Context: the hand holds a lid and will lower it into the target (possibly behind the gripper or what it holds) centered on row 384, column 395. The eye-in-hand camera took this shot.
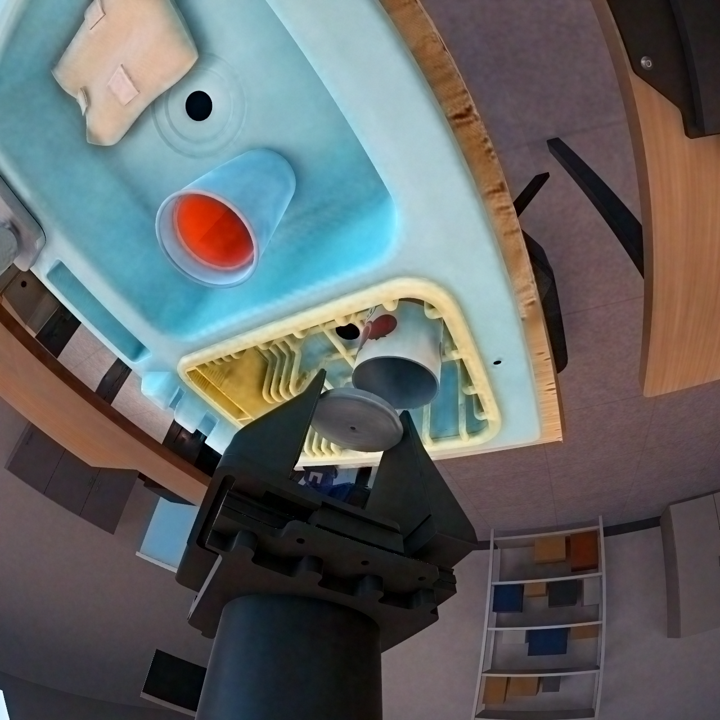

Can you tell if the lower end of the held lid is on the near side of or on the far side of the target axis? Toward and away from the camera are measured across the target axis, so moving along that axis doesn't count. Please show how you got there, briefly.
Leading end at [357, 415], target at [395, 384]
Gap along the axis ≈ 19.5 mm
Pushed straight in, it lands at [364, 382]
Its miss has a component of 3.6 px to the far side
Scale that way ≈ 1.19 px/mm
Offset = 3.6 / 1.19 = 3.0 mm
Answer: Far side
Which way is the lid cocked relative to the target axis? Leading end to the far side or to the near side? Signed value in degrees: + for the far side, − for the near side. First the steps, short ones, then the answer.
If it were straight, the lid would be seen about 59° from end-on
It's seen about 57° from end-on
Its tail end leans 59 - 57 = 2° to the near side, so its leading end points to the far side
Answer: 2
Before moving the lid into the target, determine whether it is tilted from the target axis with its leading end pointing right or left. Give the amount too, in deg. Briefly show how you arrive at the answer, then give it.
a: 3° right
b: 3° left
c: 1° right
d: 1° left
Leading end at [357, 415]
10 mm back along its center line: [352, 432]
If it were straight, that would be at [353, 433]
The difference has a component of 1.3 px left
At about 2.17 px/mm, that's 1.3 / 2.17 = 0.6 mm
Its tail end leans asin(0.6 / 10) = 3° that way, so its leading end points right
Answer: a
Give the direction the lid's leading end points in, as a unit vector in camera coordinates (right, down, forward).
[0.23, -0.71, 0.66]
